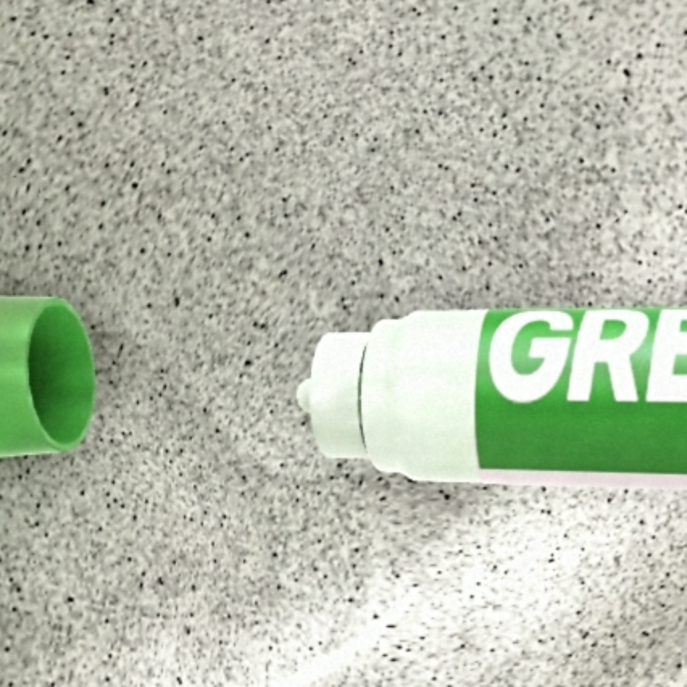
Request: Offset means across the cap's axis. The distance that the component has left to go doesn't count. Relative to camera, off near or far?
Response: Far
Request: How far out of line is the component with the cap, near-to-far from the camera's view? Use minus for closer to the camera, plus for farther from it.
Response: +8.0 mm
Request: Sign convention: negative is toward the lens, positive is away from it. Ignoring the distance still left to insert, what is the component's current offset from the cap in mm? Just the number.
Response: 8.0
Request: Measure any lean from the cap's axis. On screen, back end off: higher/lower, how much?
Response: Lower, 2°
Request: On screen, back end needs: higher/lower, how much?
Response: Higher, 2°
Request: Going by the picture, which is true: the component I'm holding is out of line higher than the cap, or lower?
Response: lower
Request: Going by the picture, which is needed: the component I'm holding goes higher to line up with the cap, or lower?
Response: higher
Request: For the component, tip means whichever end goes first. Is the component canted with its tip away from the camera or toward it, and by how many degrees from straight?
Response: Tip away from the camera, 8°
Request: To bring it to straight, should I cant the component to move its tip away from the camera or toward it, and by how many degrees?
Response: Tip toward the camera, 8°
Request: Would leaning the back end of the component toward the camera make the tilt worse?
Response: Yes
